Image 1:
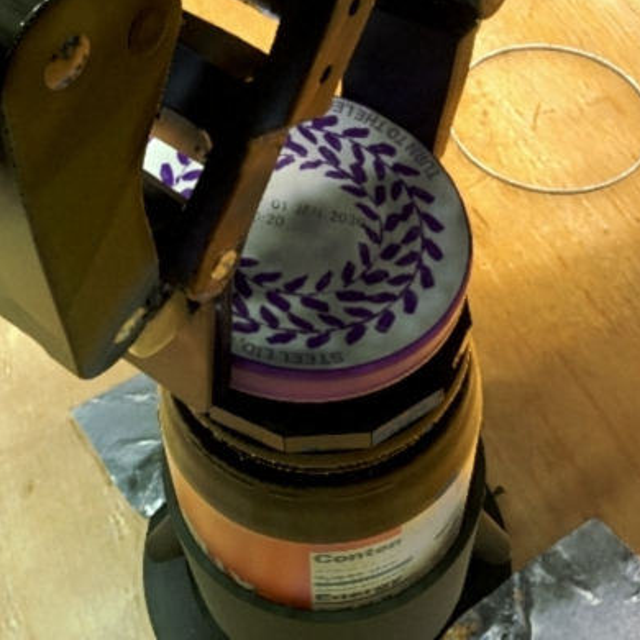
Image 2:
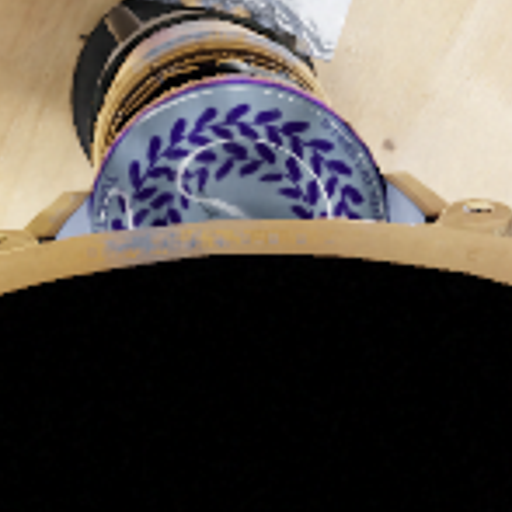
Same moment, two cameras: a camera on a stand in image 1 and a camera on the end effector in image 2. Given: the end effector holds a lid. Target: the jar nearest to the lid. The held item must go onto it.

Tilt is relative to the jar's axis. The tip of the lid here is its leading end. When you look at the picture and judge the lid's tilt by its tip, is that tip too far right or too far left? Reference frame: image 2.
The tip is too far right.
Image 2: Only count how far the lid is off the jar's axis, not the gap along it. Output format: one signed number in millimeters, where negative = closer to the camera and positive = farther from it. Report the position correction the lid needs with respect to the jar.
-4.7
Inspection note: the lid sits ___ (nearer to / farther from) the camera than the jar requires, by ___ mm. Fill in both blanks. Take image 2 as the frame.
Farther from, 4.7 mm
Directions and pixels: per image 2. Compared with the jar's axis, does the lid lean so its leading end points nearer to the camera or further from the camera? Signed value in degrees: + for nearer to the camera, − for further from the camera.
-10
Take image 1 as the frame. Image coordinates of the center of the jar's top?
[315, 297]
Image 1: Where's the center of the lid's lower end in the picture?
[291, 240]
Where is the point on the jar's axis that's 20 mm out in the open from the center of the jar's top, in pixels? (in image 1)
[313, 235]
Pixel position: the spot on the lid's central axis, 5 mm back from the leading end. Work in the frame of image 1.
[295, 224]
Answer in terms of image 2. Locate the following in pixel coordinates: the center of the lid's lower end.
[238, 228]
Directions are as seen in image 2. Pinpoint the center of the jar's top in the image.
[228, 187]
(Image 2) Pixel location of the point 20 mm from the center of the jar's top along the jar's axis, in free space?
[237, 214]
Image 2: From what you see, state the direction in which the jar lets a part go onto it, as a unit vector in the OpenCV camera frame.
[-0.16, -0.30, 0.94]
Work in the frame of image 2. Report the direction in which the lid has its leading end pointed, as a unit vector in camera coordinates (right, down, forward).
[-0.07, -0.16, 0.98]
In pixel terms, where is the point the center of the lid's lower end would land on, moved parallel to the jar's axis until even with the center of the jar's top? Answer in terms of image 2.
[231, 206]
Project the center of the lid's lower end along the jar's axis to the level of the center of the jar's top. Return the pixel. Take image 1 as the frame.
[294, 287]
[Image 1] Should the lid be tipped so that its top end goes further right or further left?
left
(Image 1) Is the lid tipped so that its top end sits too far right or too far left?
right
